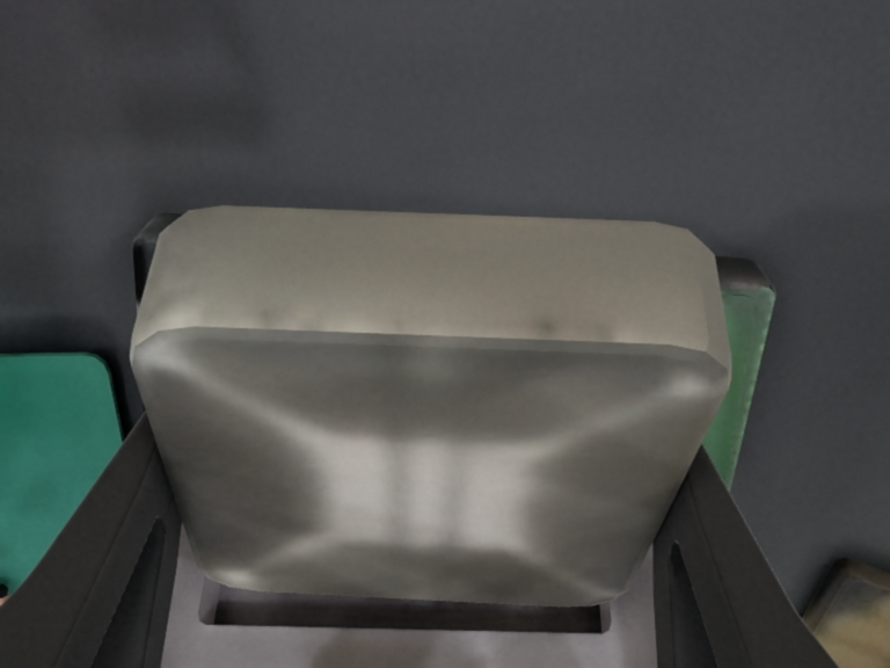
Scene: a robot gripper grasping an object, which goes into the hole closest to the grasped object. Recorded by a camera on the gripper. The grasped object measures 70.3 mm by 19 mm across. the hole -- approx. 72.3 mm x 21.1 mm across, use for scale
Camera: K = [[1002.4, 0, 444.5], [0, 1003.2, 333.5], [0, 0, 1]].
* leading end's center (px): (414, 550)
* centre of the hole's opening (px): (406, 573)
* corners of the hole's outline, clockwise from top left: (216, 517), (603, 525), (612, 634), (195, 624)
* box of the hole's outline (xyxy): [195, 517, 612, 634]
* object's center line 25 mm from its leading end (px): (418, 481)
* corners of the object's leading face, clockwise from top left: (242, 491), (590, 510), (596, 611), (225, 592)
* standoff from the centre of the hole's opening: 9.2 mm
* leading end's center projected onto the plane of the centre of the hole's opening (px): (416, 574)
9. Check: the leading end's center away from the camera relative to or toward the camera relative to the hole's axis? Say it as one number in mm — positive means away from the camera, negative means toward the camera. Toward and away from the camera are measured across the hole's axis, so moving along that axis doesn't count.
-0.3
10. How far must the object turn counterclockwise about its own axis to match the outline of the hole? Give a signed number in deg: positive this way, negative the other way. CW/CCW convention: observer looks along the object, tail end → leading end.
0
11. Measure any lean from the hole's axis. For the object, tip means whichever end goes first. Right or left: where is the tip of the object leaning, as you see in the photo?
left
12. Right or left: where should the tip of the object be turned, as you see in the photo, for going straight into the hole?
right
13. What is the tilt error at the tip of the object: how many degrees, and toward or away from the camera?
3° away from the camera
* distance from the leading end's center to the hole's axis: 1.8 mm
